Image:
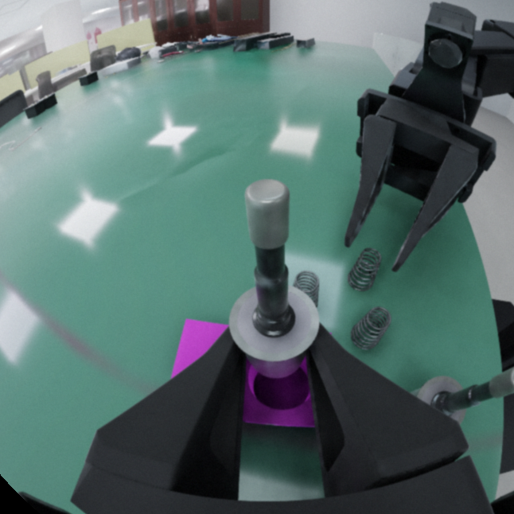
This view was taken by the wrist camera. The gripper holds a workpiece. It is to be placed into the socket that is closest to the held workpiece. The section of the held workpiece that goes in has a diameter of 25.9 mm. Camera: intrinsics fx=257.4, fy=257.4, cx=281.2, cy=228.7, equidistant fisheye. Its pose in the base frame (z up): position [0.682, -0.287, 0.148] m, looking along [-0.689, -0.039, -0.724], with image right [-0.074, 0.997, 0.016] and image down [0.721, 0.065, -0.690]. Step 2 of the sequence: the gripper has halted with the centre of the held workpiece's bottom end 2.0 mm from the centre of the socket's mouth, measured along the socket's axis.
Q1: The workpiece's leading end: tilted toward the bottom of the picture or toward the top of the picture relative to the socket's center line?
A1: Down
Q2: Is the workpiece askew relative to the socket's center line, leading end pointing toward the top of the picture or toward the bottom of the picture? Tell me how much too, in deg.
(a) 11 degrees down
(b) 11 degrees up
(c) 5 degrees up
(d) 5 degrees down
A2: d
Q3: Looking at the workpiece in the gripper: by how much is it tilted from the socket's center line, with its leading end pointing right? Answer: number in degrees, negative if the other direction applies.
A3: 1
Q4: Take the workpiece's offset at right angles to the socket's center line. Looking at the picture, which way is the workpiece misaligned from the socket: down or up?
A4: Up
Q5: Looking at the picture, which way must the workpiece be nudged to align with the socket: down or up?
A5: Down
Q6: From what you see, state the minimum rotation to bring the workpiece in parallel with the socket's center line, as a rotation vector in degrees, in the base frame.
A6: [-2, 5, 0]
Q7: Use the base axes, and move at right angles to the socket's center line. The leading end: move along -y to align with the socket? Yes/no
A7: No
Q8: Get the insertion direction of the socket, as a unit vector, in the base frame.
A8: [0.00, 0.00, -1.00]
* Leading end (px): [276, 352]
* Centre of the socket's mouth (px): [282, 377]
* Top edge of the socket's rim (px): [282, 346]
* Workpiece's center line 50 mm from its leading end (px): [272, 289]
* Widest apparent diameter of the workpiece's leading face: 55 px
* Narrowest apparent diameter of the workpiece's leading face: 49 px
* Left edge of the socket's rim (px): [248, 376]
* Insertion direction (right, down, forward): [-0.02, 0.69, 0.72]
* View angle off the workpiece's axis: 21 degrees
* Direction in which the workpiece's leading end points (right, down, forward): [0.01, 0.75, 0.67]
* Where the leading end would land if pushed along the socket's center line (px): [276, 353]
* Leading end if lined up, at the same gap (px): [282, 376]
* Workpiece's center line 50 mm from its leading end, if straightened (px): [275, 302]
